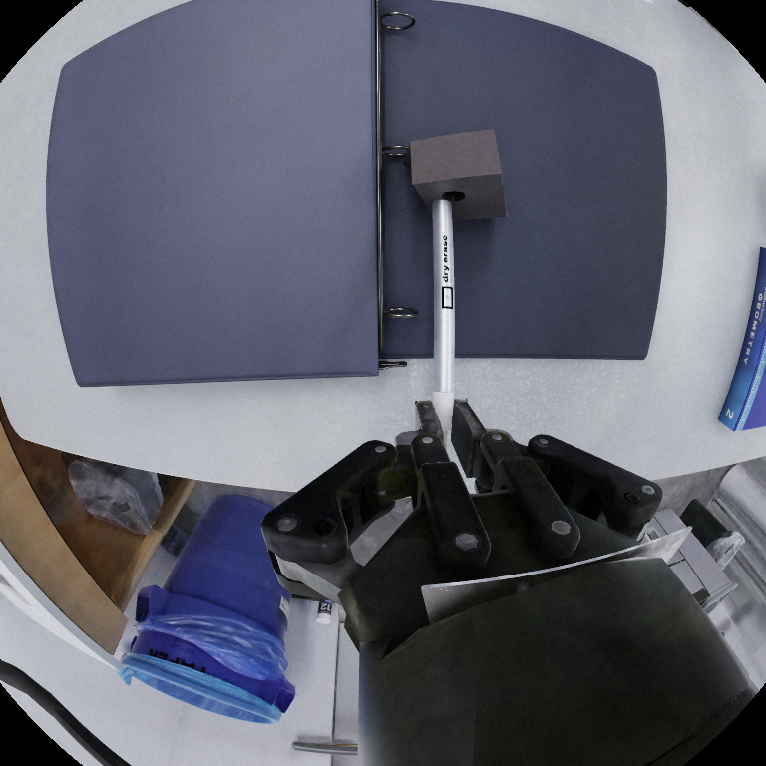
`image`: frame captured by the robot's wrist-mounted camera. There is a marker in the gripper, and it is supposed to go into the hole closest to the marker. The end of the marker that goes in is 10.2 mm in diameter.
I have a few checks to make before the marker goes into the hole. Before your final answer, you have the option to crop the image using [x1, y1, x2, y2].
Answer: [390, 170, 500, 280]
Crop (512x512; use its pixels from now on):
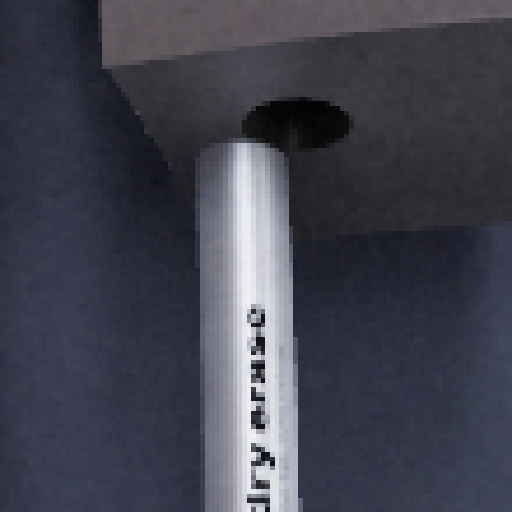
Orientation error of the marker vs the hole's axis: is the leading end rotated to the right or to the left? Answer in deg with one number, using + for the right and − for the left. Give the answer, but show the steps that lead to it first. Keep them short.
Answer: Leading end at (240, 156)
30 mm back along its center line: (249, 393)
If it were straight, that would be at (253, 391)
The difference has a component of 5.2 px to the left
At about 9.13 px/mm, that's 5.2 / 9.13 = 0.6 mm
Its back end leans asin(0.6 / 30) = 1° that way, so its leading end points to the right
Answer: 1
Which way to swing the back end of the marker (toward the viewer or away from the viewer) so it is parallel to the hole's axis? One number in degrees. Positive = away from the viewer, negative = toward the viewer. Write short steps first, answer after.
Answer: If it were straight, the marker would be seen about 61° from end-on
It's seen about 63° from end-on
Its back end leans 63 - 61 = 2° away from the viewer, so its leading end points toward the viewer
Answer: -2
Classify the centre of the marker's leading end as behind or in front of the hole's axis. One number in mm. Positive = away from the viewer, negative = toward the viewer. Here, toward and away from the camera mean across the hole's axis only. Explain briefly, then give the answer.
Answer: Leading end at (240, 156), hole at (296, 125)
Gap along the axis ≈ 0.8 mm
Pushed straight in, it lands at (240, 150)
Its miss has a component of 23.4 px away from the viewer
Scale that way ≈ 4.14 px/mm
Offset = 23.4 / 4.14 = 5.7 mm
Answer: 5.7
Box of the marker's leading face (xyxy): [196, 136, 285, 175]
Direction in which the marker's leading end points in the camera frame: [0.01, -1.00, -0.06]
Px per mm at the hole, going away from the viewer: 4.3
